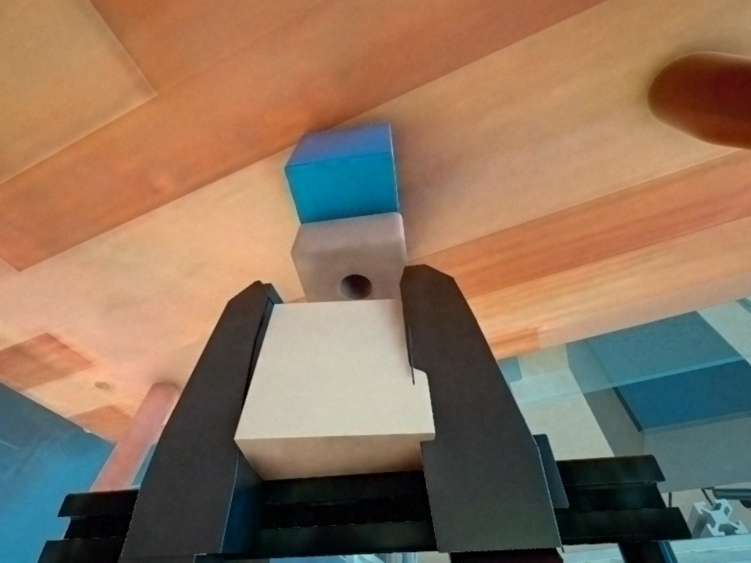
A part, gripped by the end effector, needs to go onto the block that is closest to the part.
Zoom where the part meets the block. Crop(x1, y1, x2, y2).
crop(160, 190, 500, 530)
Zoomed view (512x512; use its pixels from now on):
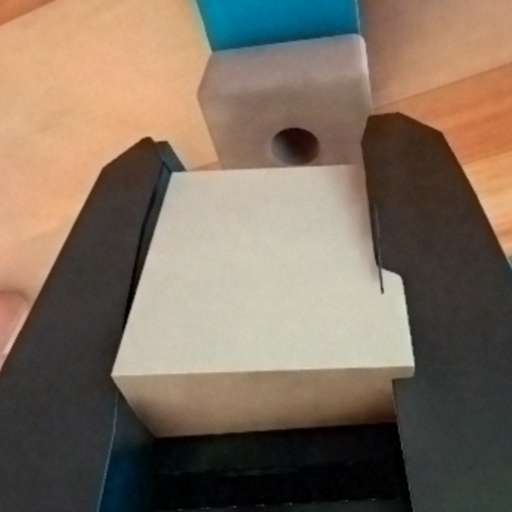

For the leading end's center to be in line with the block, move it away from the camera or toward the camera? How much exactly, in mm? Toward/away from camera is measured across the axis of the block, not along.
0.2 mm toward

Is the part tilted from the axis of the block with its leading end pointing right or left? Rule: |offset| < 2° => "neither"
neither

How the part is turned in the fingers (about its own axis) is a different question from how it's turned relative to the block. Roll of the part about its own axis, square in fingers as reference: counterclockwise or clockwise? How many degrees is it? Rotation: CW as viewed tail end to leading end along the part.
6° clockwise

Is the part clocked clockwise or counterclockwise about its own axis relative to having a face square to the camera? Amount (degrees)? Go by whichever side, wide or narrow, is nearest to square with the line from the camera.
7° counterclockwise

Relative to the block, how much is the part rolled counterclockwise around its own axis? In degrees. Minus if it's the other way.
-6

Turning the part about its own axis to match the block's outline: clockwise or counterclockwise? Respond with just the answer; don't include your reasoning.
counterclockwise
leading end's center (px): (287, 234)
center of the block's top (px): (294, 147)
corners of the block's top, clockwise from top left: (191, 91), (368, 69), (382, 195), (234, 209)
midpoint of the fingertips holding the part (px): (285, 173)
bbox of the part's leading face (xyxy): [171, 162, 385, 291]
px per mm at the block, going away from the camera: 4.1
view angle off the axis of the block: 40°
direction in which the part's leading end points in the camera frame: [-0.01, -0.65, 0.76]
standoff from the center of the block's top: 20.9 mm
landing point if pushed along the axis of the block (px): (294, 148)
